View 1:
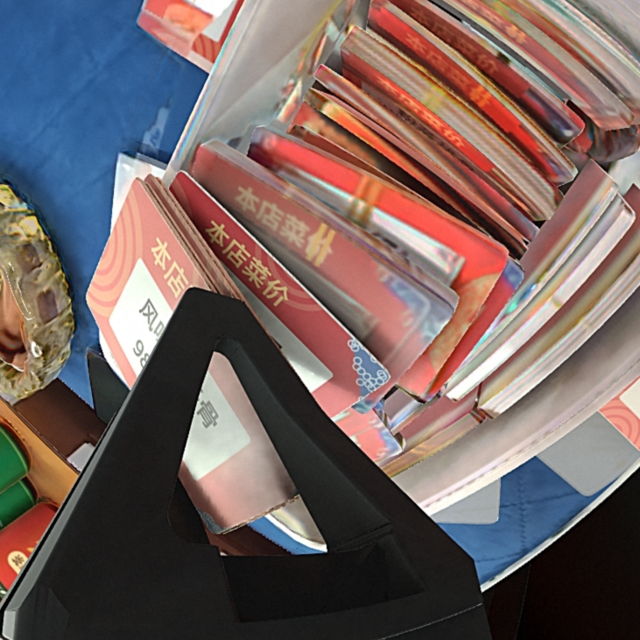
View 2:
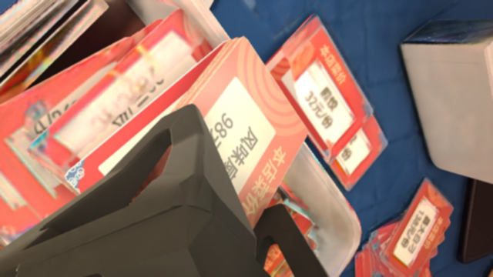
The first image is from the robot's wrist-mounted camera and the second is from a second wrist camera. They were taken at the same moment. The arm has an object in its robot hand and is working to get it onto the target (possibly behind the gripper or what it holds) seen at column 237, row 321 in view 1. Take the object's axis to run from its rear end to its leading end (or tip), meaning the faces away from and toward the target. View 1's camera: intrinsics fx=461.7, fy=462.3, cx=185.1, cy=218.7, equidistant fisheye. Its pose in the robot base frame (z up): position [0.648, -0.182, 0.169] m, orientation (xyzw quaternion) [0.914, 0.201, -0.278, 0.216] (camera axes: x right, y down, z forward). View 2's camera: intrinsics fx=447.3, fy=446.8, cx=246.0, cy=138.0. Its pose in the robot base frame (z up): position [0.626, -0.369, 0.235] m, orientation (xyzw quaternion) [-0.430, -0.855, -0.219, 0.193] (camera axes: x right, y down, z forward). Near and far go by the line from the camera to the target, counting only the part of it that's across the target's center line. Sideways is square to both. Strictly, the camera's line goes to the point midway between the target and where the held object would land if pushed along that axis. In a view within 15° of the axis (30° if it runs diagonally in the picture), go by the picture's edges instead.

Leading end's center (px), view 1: (196, 359)
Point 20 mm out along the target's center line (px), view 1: (201, 352)
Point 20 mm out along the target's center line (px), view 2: (207, 161)

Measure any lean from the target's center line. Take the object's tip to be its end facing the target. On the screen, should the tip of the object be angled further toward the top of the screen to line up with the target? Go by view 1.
Yes
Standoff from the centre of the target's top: 24 mm
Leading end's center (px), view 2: (212, 166)
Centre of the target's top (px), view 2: (187, 149)

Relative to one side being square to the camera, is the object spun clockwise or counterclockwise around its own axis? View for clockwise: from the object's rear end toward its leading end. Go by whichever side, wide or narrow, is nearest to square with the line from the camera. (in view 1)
Counterclockwise
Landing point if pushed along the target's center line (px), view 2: (187, 152)

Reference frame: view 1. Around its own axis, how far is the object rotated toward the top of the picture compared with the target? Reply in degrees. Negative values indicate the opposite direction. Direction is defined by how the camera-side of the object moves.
3

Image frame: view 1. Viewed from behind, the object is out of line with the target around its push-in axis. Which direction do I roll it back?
Clockwise

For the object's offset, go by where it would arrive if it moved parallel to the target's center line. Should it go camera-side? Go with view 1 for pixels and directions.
No.

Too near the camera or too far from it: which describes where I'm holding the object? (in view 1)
Too near the camera.
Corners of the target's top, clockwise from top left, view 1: (179, 165), (395, 377), (283, 448), (117, 274)
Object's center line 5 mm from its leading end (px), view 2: (221, 166)
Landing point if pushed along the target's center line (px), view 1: (240, 321)

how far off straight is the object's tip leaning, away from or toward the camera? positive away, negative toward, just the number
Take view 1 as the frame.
-2°

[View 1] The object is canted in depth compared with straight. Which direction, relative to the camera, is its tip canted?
Toward the camera
